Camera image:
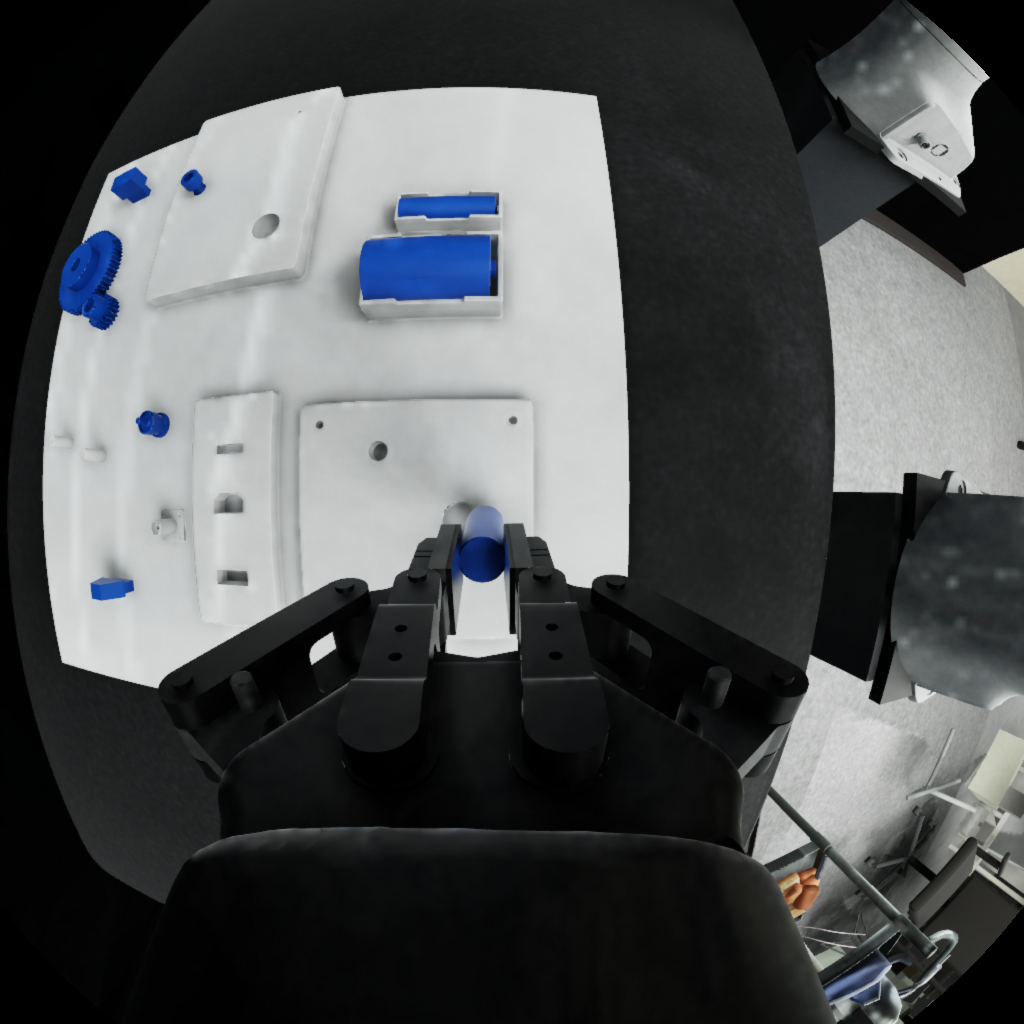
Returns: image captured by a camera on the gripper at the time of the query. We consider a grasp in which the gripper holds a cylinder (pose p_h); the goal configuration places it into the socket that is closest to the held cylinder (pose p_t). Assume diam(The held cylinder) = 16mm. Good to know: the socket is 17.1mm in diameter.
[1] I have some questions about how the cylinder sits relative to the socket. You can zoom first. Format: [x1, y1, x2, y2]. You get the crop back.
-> [420, 450, 580, 610]
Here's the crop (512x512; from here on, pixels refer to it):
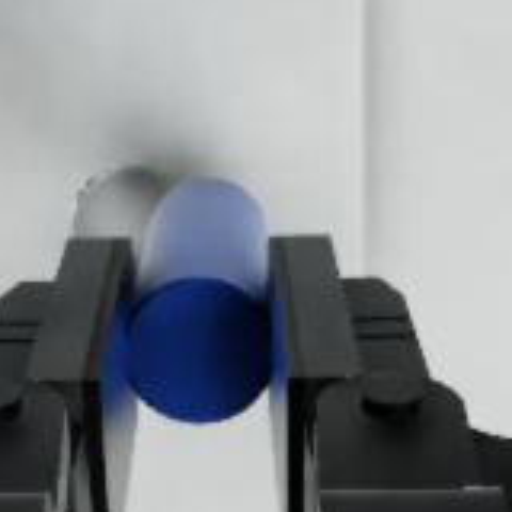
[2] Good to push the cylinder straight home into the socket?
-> No. Swing the cylinder's tail end 11° toward the top of the picture, pivoting on its leading end. Shift the cylinder 11.0 mm to the left and 0.5 mm toward the top of the picture. Then push it straight in.
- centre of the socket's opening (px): (129, 228)
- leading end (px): (208, 234)
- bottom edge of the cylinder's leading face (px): (209, 291)
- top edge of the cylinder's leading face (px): (208, 176)
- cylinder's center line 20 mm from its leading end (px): (205, 275)
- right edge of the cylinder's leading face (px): (268, 234)
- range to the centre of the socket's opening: 20.0 cm
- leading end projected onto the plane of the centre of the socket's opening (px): (208, 231)
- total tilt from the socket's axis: 11°
